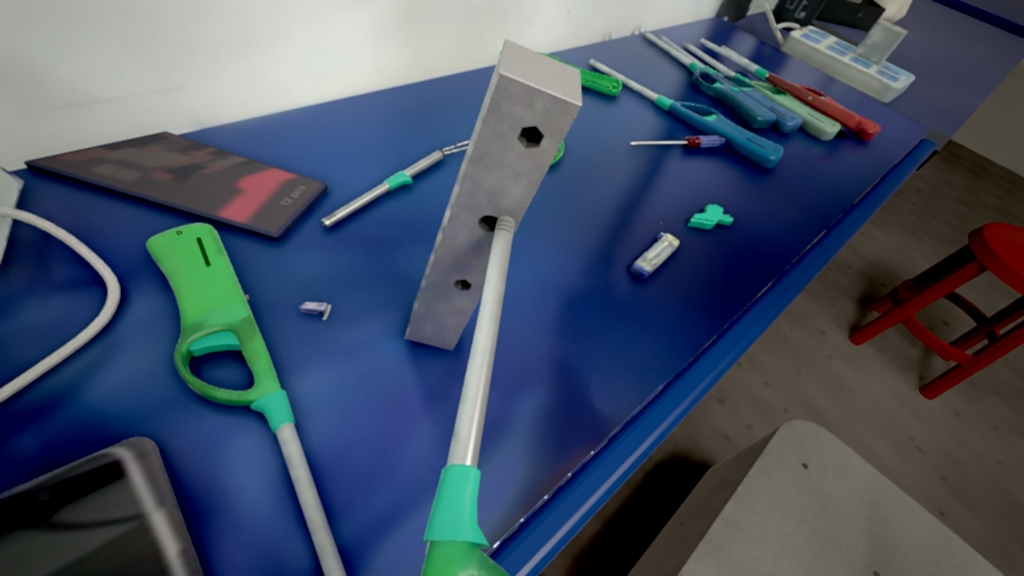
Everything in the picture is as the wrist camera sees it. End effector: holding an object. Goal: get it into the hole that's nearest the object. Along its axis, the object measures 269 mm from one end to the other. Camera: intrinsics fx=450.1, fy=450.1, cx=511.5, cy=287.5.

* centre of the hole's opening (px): (491, 223)
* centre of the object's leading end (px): (506, 220)
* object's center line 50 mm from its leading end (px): (493, 311)
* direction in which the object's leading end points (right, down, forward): [0.09, -0.78, 0.62]
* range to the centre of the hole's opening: 20.9 cm
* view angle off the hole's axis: 42°
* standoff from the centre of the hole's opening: 2.9 mm
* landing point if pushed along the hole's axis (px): (506, 215)
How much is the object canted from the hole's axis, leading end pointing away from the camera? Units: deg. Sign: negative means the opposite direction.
-1
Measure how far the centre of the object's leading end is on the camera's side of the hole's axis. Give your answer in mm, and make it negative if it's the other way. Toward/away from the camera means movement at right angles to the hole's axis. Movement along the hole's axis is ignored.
6.1
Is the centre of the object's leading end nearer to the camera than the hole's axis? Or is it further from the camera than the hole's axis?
nearer
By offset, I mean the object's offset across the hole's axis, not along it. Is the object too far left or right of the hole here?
right
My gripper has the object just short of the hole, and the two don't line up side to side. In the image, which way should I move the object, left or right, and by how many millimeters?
Left, 6.7 mm
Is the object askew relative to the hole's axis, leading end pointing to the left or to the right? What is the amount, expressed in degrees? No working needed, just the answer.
right, 1°
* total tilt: 2°
